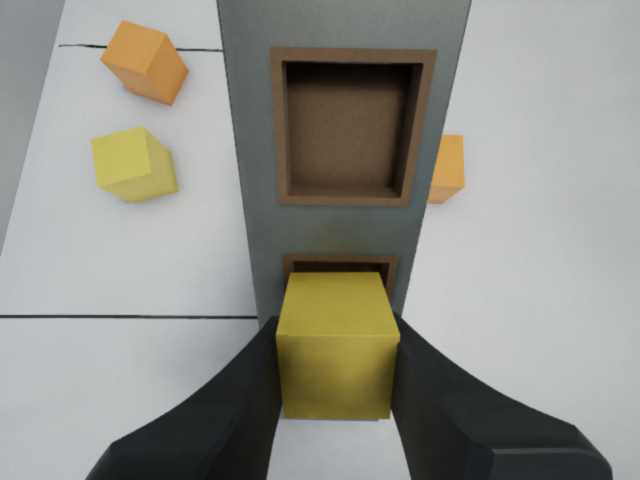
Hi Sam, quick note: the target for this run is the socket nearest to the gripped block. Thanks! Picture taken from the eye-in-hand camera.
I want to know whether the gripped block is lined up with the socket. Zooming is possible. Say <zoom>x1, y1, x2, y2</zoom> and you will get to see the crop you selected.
<zoom>210, 240, 410, 440</zoom>
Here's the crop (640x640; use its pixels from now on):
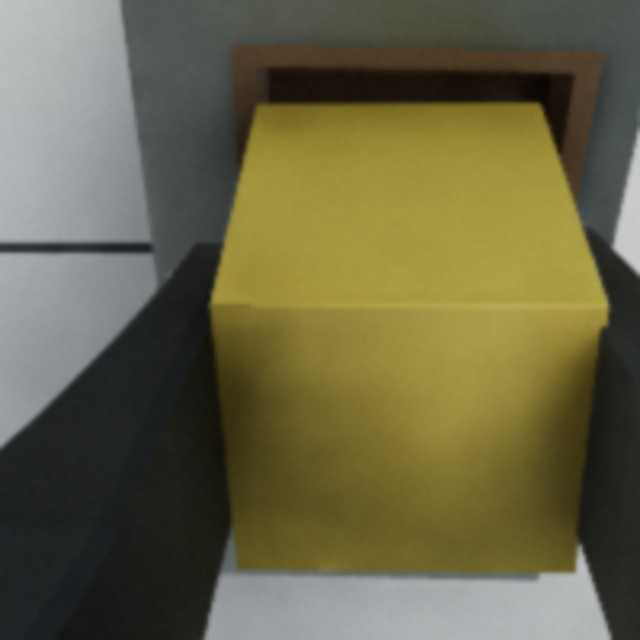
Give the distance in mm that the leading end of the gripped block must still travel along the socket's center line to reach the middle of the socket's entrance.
3.7 mm
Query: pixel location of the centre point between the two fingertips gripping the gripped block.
(400,280)
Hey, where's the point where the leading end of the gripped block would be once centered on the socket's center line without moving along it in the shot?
(409,208)
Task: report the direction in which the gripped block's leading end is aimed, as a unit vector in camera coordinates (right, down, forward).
[0.02, -0.40, 0.92]
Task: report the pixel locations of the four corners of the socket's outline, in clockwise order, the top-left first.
(257,66), (575,73), (537,297), (267,292)
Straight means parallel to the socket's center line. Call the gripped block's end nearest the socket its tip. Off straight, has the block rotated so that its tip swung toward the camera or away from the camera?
Away from the camera
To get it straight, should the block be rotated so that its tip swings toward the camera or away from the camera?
Toward the camera
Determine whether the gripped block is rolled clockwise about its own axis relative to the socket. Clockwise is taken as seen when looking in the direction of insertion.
No
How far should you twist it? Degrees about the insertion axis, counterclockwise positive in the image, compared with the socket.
-2.0
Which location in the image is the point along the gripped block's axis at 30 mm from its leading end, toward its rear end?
(403,378)
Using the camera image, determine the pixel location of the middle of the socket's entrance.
(408,191)
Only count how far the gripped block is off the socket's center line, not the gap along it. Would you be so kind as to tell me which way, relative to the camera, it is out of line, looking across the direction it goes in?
Away from the camera
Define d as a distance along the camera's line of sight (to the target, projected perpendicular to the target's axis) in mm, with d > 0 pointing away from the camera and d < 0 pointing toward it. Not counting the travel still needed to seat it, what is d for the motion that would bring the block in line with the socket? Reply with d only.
-2.1
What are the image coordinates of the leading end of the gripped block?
(397,220)
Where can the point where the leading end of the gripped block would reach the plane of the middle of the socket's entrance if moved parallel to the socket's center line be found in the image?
(396,202)
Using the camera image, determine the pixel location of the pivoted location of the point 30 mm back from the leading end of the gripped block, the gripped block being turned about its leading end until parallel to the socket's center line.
(405,397)
